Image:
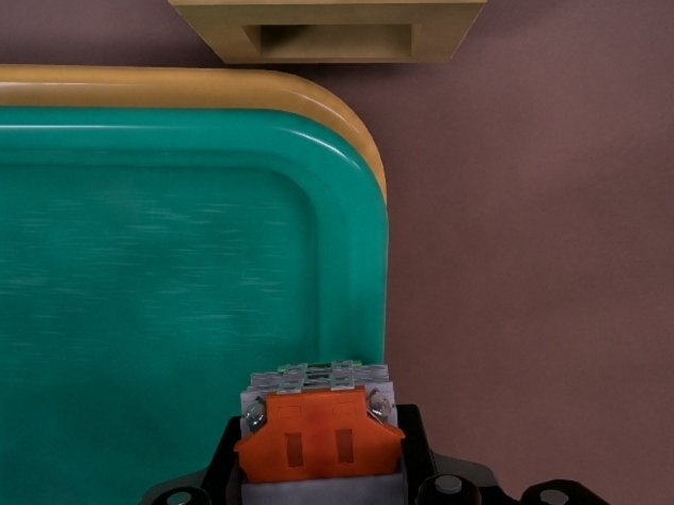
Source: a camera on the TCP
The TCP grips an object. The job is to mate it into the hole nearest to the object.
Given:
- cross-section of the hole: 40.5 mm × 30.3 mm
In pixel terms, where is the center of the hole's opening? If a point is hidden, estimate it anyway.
[333, 42]
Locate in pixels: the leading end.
[317, 373]
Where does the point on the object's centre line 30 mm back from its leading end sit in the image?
[326, 489]
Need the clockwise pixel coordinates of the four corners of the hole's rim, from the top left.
[240, 25], [422, 23], [410, 57], [261, 58]
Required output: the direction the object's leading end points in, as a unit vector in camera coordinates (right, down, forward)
[-0.07, -1.00, -0.06]
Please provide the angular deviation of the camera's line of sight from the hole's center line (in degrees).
75 deg
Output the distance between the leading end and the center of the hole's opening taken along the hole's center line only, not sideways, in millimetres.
82.3 mm
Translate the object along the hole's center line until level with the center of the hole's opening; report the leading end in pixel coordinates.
[317, 40]
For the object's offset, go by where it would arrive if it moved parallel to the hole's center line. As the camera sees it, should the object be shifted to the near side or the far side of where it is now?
the far side
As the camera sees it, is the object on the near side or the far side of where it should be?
the near side
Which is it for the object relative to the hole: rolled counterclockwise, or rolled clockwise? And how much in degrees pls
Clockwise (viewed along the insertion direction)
Clockwise, 2 deg
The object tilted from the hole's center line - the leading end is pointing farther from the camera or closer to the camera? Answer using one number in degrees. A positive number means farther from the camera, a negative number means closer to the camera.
1
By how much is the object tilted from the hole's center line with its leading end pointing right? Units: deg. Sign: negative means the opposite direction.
-4
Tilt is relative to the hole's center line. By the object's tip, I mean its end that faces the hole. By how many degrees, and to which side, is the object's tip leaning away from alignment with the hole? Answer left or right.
4 degrees, left
